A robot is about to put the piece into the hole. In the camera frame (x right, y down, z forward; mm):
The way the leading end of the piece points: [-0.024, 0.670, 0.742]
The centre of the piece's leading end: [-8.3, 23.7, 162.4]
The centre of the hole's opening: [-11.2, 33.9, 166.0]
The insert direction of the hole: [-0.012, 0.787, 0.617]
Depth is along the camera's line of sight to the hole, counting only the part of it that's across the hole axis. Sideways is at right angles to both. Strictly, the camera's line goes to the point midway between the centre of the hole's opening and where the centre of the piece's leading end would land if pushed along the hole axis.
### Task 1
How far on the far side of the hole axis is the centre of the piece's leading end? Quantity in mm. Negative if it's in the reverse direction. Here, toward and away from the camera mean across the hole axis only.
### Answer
3.2
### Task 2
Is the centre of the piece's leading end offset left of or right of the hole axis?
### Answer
right
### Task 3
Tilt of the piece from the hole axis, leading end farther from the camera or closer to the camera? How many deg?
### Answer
10° farther
